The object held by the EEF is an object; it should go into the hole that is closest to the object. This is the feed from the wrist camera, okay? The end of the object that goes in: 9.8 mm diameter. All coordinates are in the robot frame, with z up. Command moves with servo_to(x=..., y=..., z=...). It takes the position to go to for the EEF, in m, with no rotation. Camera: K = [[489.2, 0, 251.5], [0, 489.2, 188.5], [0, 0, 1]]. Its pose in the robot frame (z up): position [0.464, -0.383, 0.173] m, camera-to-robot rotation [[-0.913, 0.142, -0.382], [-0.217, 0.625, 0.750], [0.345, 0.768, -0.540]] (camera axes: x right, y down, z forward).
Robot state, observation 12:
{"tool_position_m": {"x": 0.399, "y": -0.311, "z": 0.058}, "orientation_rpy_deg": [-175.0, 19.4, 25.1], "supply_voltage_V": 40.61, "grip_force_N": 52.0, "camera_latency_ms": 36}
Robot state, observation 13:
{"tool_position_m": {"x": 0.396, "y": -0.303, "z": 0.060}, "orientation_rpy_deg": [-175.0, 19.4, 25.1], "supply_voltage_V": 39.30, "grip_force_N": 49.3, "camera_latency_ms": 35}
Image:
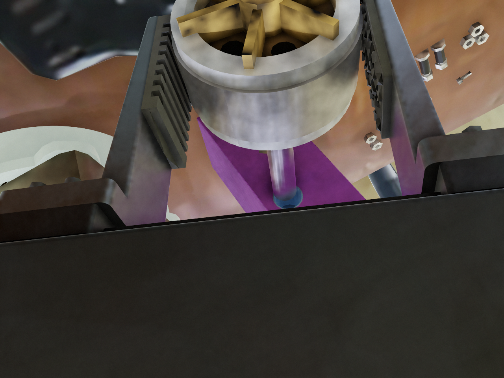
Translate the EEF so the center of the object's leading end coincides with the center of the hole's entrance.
servo_to(x=0.396, y=-0.303, z=0.063)
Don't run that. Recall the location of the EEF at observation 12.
{"x": 0.399, "y": -0.311, "z": 0.058}
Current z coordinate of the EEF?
0.060 m
